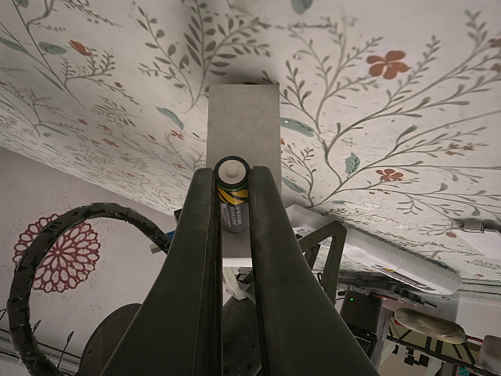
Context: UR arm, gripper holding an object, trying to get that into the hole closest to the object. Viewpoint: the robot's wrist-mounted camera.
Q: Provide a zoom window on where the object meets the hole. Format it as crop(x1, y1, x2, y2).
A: crop(190, 170, 290, 270)
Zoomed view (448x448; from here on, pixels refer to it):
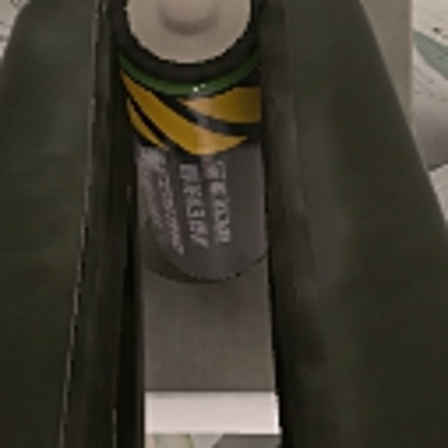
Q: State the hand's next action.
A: Swing the object's back end 6° down in the image, pivoting on its leading end. Move the object 2.7 mm up in the image. Then slide it straight in.
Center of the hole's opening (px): x=200, y=196
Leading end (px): x=214, y=223
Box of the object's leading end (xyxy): [155, 167, 274, 281]
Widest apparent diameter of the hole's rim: 179 px
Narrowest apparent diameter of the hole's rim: 172 px
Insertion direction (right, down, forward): [0.00, 0.29, 0.96]
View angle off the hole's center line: 13°
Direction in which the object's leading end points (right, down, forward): [0.00, 0.39, 0.92]
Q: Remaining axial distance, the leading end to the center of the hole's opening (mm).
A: Unclear from nearly end-on: probably 0 to 5 mm. A look from the side would settle it.
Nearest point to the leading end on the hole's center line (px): x=199, y=193
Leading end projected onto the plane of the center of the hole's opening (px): x=215, y=226
